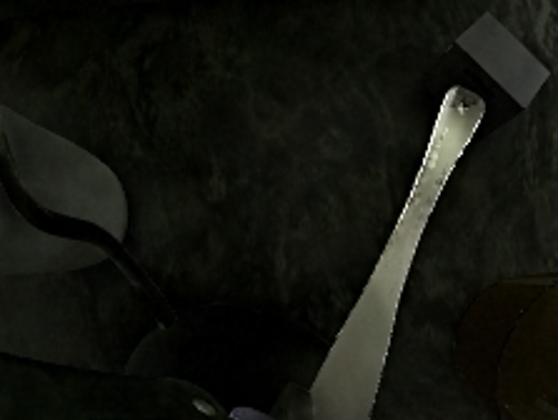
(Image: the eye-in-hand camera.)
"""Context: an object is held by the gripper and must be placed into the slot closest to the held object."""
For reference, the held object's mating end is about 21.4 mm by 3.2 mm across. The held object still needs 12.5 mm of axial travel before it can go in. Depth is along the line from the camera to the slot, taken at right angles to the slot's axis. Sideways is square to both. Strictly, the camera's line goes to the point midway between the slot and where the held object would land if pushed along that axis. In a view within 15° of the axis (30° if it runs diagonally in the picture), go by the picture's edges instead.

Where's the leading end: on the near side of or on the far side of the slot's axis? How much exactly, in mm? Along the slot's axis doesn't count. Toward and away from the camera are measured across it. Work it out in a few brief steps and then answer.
Leading end at (469, 92), slot at (479, 83)
Gap along the axis ≈ 12.5 mm
Pushed straight in, it lands at (481, 79)
Its miss has a component of 4.0 px to the near side
Scale that way ≈ 1.28 px/mm
Offset = 4.0 / 1.28 = 3.1 mm
Answer: near side, 3.1 mm

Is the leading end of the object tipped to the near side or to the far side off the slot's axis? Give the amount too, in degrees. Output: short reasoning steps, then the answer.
If it were straight, the object would be seen about 48° from end-on
It's seen about 37° from end-on
Its tail end leans 48 - 37 = 11° to the near side, so its leading end points to the far side
Answer: far side, 11 degrees

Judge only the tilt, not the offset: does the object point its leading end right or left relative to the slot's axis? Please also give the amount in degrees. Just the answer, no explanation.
left, 11 degrees

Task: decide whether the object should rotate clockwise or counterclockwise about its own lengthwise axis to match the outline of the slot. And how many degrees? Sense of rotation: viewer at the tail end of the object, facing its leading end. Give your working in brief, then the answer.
Across its leading end, its midline runs from (456, 85) to (482, 99)
Matched to the slot, that would run from (458, 83) to (481, 100)
So it's rolled about 11° counterclockwise
Answer: clockwise, 11 degrees

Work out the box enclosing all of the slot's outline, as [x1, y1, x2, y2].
[463, 68, 494, 98]

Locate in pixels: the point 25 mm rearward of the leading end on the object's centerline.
(457, 120)

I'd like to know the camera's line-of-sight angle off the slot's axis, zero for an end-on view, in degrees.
46 degrees

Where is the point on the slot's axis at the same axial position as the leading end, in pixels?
(468, 95)
